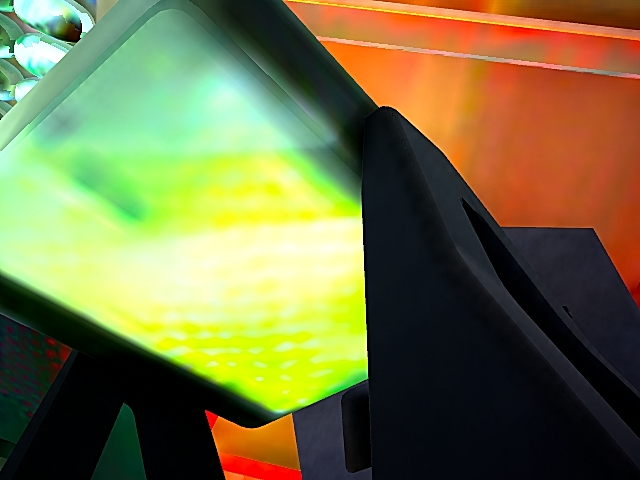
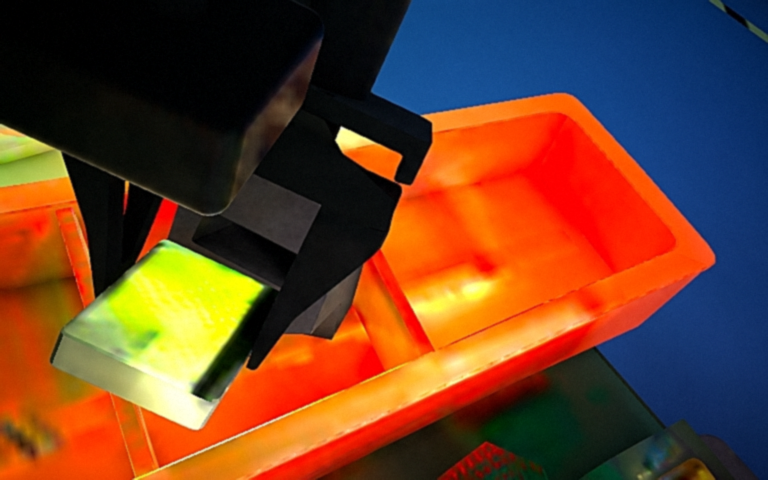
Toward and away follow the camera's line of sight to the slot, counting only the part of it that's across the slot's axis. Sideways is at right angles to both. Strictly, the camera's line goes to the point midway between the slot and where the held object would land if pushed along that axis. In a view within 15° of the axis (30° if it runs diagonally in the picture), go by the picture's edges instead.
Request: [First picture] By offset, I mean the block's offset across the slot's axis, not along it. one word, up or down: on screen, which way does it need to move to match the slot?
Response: down

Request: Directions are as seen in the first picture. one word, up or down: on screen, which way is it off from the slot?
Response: up

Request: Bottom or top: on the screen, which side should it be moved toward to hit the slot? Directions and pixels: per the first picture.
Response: bottom

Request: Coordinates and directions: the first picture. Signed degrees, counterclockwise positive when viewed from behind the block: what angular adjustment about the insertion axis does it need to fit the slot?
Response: +2

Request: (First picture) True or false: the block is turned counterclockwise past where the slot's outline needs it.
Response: False

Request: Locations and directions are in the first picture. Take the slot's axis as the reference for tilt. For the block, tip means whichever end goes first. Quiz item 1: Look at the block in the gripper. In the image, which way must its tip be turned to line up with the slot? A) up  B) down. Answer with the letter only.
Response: A

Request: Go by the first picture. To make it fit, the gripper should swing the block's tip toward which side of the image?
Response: Left

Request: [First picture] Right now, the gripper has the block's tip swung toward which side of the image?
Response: Right

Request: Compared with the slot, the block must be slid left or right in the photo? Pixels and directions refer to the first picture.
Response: Right

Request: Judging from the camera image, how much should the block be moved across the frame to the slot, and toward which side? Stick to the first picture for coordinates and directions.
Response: 3.8 mm toward the right

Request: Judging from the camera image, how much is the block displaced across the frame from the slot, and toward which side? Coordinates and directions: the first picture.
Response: 3.8 mm toward the left
